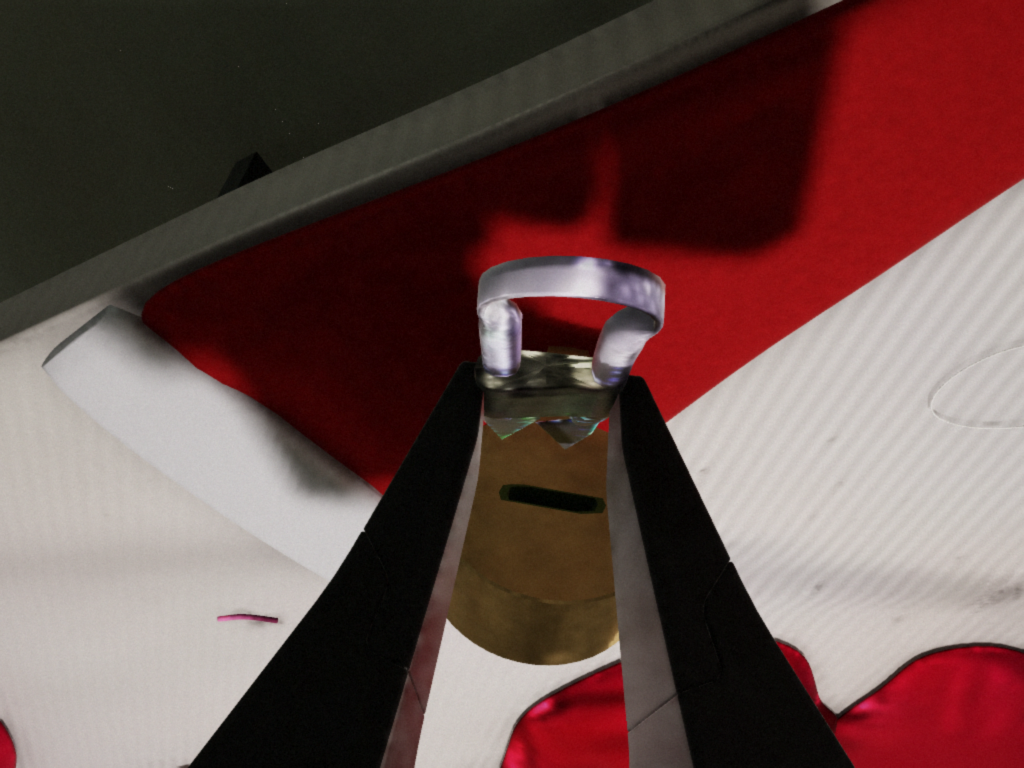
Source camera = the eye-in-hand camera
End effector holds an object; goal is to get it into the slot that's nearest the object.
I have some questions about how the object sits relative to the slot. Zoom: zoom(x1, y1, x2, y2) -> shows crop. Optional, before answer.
zoom(300, 210, 700, 610)
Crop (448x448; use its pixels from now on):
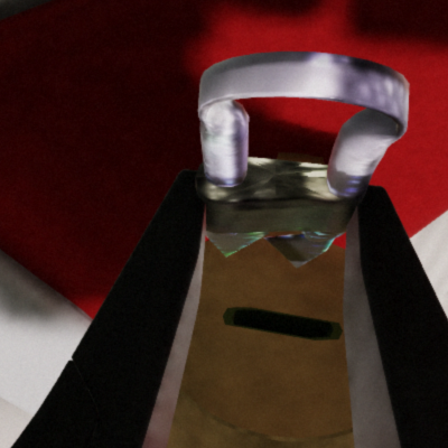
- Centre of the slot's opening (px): (282, 323)
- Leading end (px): (261, 262)
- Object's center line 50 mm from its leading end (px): (274, 207)
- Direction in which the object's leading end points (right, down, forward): [-0.02, 0.23, 0.97]
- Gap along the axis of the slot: 19.8 mm
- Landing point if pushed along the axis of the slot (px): (248, 326)
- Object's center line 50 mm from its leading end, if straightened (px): (302, 55)
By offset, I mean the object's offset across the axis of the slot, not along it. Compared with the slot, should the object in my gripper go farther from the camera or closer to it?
It should go farther from the camera.
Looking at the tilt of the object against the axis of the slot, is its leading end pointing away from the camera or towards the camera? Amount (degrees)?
Away, 34°
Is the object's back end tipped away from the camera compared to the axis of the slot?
No
